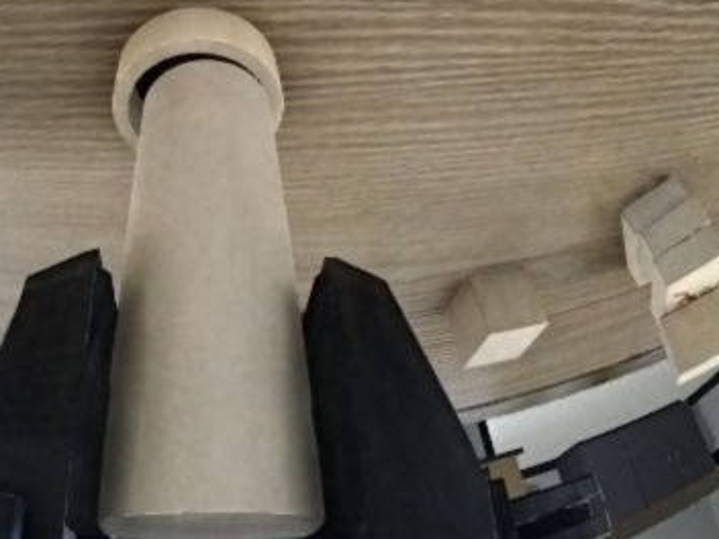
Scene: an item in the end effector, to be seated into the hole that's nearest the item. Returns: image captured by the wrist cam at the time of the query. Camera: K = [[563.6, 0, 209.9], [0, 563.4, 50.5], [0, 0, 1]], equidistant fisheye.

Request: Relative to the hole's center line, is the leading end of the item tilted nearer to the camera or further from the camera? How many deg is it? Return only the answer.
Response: further, 2 deg

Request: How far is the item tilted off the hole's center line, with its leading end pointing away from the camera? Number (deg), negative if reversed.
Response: 2

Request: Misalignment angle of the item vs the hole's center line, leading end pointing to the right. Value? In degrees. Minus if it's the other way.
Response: 1

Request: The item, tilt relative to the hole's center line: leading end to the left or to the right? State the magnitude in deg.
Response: right, 1 deg

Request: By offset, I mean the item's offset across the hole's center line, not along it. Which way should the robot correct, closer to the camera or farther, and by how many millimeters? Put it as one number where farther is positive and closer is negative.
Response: +1.9 mm

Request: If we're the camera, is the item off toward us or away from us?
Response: toward us
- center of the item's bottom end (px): (206, 112)
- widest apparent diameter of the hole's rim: 138 px
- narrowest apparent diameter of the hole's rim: 107 px
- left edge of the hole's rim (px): (128, 112)
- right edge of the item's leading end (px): (269, 111)
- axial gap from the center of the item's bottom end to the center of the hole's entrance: 2.8 mm
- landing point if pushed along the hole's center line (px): (206, 105)
